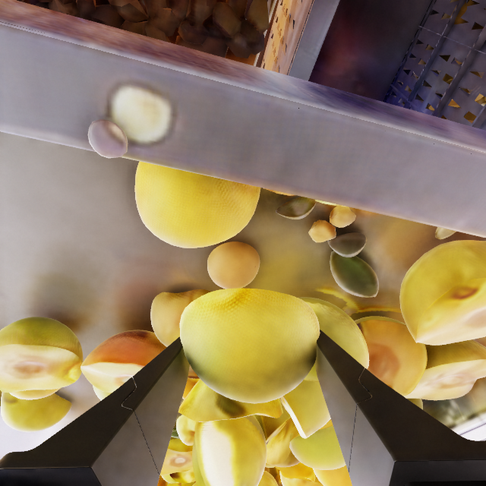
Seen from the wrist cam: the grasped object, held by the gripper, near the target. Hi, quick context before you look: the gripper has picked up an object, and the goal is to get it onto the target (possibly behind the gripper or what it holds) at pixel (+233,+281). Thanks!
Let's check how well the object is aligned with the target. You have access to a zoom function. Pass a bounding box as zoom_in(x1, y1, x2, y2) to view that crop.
zoom_in(130, 180, 380, 430)
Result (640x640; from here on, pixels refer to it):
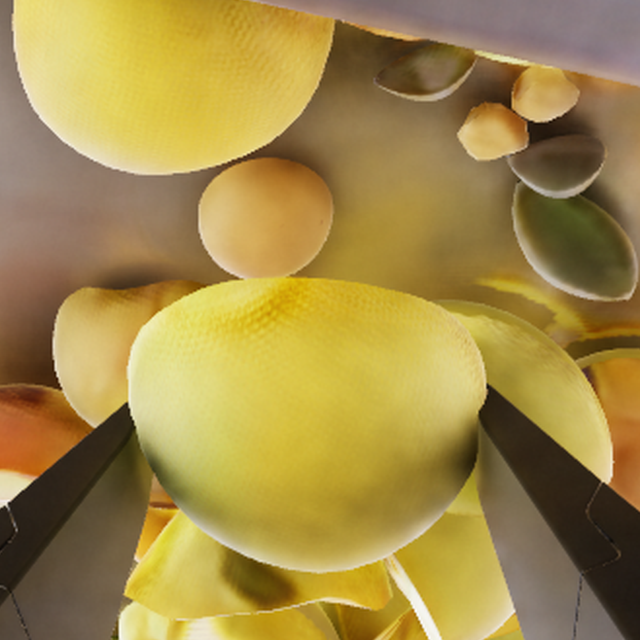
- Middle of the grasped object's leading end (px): [303, 382]
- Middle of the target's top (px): [264, 259]
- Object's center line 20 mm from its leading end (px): [305, 482]
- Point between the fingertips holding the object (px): [310, 404]
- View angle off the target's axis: 49.6°
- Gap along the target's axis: 32.0 mm
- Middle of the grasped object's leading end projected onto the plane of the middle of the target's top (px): [301, 250]

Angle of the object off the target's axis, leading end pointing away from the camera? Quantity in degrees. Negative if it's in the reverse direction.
+5.1

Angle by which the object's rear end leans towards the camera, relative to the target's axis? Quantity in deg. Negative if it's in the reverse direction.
+5.1

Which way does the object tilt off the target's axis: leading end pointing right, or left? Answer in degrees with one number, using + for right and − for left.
+0.7

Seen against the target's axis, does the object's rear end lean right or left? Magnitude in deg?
0.7° left

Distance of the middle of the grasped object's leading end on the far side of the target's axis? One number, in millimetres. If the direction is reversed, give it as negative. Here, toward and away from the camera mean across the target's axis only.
-3.0

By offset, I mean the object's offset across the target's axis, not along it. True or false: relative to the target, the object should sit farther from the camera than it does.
True
